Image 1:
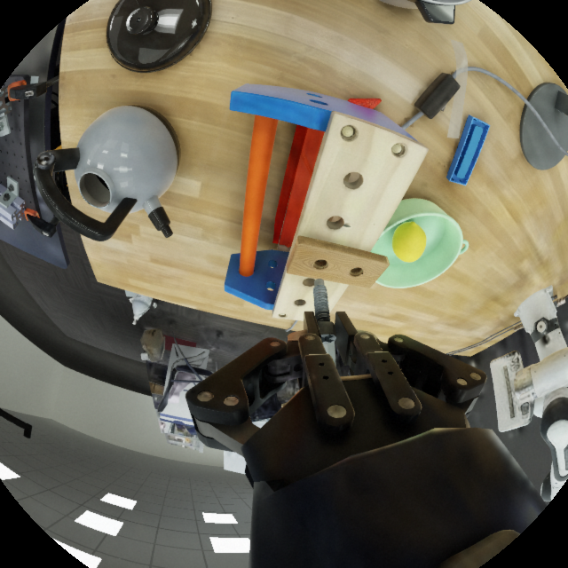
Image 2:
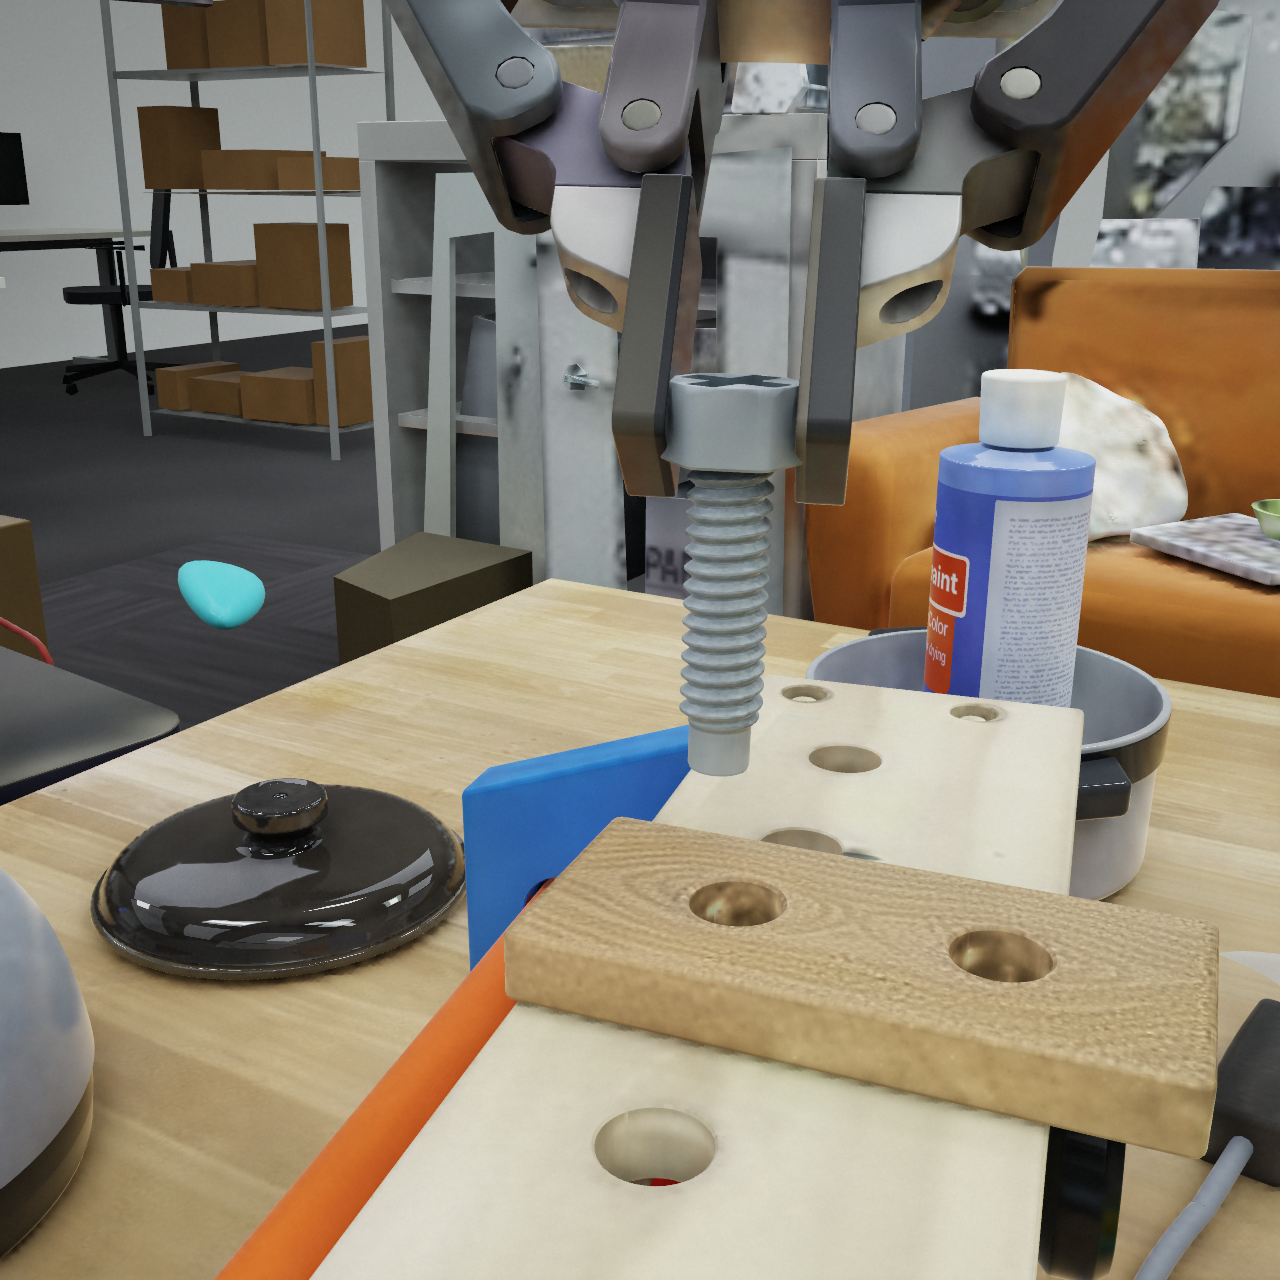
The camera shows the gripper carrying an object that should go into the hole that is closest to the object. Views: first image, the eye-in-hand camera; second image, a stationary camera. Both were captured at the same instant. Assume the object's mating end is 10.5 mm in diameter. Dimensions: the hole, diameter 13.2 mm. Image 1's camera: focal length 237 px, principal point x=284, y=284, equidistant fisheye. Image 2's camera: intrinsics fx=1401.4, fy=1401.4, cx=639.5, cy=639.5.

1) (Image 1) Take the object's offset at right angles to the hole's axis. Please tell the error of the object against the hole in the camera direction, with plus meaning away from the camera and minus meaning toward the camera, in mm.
-2 mm
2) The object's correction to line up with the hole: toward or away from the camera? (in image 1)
Away
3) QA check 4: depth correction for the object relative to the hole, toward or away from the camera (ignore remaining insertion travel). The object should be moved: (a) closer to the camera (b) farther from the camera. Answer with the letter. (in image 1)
b
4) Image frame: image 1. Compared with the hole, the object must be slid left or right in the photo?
Right
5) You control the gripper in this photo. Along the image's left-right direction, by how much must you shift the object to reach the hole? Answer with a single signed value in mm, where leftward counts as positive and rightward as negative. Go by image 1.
-3 mm
